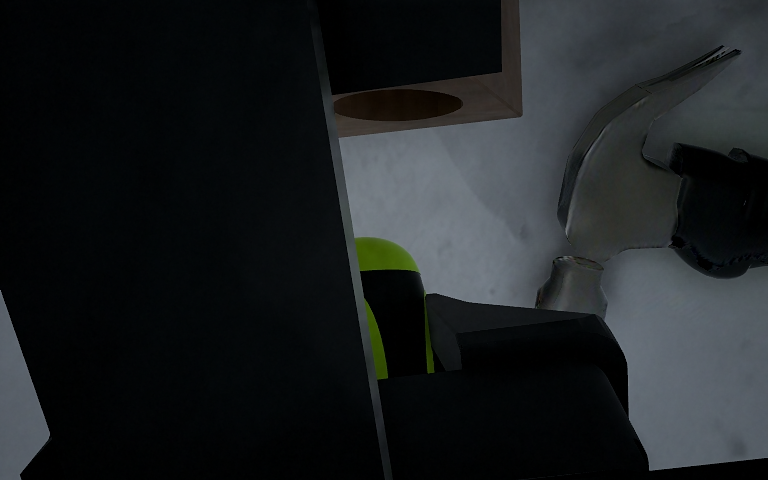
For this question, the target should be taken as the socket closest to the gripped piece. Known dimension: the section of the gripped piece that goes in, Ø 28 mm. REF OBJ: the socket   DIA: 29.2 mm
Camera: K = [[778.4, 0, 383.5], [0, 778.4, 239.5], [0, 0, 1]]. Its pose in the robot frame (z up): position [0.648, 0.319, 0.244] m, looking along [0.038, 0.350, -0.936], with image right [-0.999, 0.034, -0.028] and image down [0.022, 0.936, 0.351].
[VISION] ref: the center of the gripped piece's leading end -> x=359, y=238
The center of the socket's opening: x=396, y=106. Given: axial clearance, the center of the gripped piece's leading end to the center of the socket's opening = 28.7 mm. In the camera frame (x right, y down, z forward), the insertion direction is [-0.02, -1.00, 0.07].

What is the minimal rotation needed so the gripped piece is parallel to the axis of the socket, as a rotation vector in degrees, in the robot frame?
[-7, 2, -4]
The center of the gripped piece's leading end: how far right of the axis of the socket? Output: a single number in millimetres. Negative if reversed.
-9
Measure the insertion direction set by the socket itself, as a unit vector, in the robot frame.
[0.00, -0.91, -0.41]
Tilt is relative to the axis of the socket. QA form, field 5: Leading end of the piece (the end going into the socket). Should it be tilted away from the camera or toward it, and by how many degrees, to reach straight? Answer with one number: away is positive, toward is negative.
-7.7°
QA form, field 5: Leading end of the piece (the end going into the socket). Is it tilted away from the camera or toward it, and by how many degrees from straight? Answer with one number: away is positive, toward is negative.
7.7°
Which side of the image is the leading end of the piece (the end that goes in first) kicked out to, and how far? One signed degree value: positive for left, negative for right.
4.3°
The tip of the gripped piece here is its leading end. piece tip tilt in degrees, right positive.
-4.3
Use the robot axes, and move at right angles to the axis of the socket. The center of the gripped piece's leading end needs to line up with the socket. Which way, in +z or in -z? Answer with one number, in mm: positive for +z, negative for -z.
3
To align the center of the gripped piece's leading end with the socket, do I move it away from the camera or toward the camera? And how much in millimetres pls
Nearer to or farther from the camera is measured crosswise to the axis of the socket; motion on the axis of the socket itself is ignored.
Toward, 4 mm
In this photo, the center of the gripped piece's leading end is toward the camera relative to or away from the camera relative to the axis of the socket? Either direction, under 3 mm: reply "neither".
Away
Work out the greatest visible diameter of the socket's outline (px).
133 px
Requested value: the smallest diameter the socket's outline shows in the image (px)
32 px
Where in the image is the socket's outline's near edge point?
x=398, y=89
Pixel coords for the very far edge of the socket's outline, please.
x=395, y=121
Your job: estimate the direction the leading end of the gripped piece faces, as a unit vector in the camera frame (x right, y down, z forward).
[-0.10, -0.98, 0.20]
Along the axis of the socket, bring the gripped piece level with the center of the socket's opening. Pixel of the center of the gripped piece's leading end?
x=356, y=111
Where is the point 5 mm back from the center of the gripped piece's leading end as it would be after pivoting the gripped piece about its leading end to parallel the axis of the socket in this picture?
x=359, y=260
